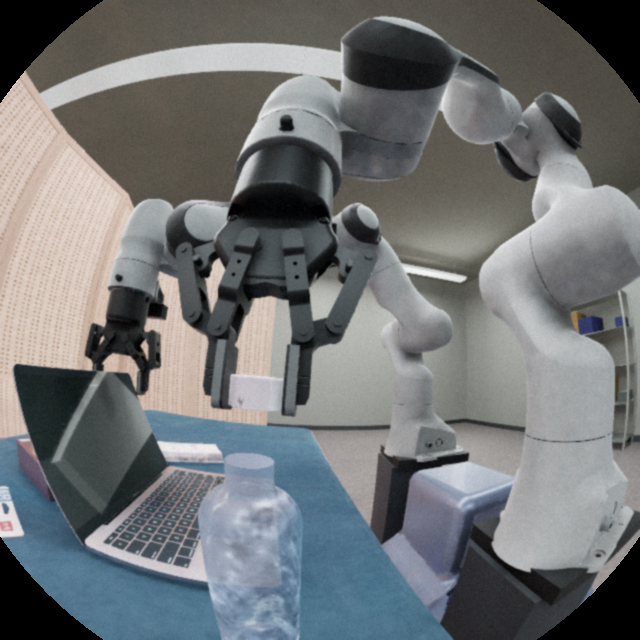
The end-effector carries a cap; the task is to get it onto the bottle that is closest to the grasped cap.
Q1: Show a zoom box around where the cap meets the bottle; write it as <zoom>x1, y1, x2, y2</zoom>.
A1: <zoom>190, 340, 330, 480</zoom>
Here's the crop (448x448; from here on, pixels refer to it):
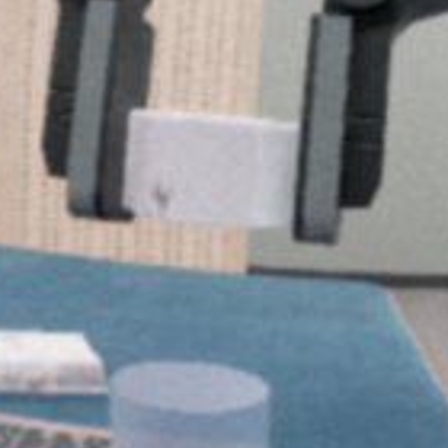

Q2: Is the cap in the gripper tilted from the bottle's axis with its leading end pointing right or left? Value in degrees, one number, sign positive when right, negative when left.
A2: 0

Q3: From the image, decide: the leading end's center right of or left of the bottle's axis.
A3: Right

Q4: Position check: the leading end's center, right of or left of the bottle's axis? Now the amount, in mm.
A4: Right, 2.9 mm

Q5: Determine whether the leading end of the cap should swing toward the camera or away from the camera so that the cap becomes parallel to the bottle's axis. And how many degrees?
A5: Toward, 1°

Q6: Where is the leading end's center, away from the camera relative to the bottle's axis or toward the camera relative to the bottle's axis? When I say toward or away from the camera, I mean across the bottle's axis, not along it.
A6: Away

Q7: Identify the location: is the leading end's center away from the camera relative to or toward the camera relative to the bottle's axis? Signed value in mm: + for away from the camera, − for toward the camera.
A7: 15.4

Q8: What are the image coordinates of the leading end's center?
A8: (213, 213)

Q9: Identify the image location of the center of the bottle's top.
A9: (190, 384)

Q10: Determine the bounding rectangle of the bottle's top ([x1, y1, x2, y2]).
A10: [109, 361, 269, 411]

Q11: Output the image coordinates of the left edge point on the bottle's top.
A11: (109, 378)

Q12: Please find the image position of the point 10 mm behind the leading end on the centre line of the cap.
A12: (217, 157)

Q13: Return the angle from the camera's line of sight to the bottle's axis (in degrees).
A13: 71°

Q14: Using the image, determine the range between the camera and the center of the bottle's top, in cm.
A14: 14.6 cm

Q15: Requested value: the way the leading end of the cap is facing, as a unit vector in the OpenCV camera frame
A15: [-0.07, 0.98, -0.20]

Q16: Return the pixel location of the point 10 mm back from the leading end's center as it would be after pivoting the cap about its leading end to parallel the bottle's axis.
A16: (216, 157)

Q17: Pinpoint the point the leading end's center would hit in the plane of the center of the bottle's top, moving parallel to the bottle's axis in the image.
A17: (207, 359)
